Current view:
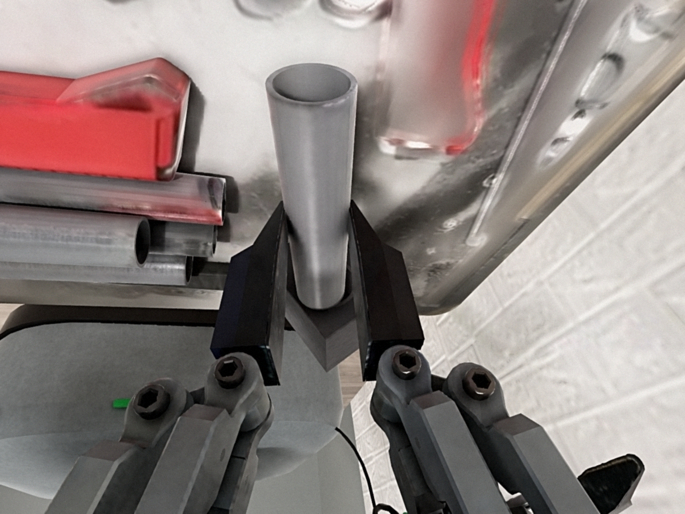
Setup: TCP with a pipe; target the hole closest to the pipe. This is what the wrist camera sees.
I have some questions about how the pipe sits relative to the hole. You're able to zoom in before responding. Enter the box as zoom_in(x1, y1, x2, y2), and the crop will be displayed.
zoom_in(220, 140, 480, 400)
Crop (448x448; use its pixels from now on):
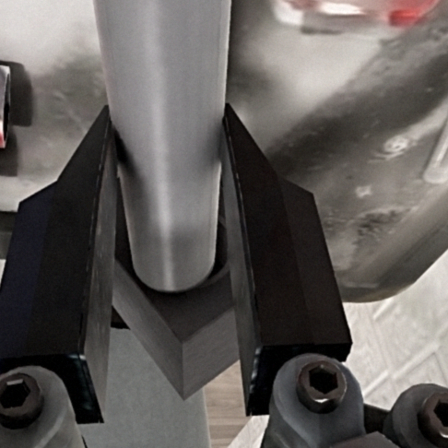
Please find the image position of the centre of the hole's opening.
(186, 244)
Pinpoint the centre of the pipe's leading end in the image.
(173, 256)
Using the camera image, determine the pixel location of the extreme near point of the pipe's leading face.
(174, 293)
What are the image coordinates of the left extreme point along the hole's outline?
(140, 246)
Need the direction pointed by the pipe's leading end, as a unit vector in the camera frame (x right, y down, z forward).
[-0.03, 0.61, 0.79]
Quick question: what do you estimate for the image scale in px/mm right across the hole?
3.5
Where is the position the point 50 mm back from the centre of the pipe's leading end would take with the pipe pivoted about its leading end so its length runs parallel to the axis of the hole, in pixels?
(167, 115)
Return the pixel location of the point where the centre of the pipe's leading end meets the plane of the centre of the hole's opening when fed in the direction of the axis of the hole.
(174, 272)
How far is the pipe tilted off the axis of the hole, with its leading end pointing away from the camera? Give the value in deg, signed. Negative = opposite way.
1
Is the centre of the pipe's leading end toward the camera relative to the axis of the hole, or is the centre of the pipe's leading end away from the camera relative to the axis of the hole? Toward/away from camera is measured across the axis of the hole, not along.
toward
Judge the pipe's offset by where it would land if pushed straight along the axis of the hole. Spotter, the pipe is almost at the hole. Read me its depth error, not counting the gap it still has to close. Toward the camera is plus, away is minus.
+9.1 mm
